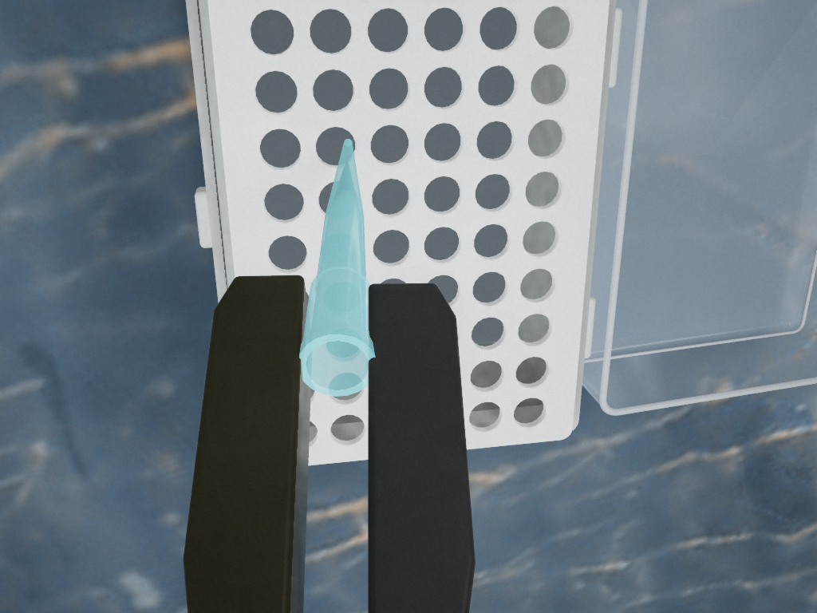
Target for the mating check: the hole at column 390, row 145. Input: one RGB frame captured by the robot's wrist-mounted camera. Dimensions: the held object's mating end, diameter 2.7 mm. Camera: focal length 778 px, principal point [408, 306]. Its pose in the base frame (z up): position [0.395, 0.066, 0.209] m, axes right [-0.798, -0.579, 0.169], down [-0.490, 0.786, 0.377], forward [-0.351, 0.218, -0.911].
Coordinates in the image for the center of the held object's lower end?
[348, 142]

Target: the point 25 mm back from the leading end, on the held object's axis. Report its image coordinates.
[345, 199]

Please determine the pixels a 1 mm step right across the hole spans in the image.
5.1

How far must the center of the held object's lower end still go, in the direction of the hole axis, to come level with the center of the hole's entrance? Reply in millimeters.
Hard to tell when looking along the axis: about 0 to 8 mm. A look from the side would settle it.

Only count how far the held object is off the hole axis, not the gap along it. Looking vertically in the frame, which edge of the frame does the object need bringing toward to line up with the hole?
The bottom edge

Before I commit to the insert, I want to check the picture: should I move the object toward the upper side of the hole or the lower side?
Move it toward the lower side in the picture.

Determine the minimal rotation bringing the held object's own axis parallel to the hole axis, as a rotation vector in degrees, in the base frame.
[13, 1, 0]

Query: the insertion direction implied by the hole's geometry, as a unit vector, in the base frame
[0.00, 0.00, -1.00]

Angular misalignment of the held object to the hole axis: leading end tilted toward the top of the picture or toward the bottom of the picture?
Up

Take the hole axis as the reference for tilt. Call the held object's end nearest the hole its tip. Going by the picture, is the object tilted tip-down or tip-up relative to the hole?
tip-up

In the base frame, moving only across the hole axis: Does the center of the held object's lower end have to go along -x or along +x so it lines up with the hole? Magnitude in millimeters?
7.2 mm -x

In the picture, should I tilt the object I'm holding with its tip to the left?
Yes

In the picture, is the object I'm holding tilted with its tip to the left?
No
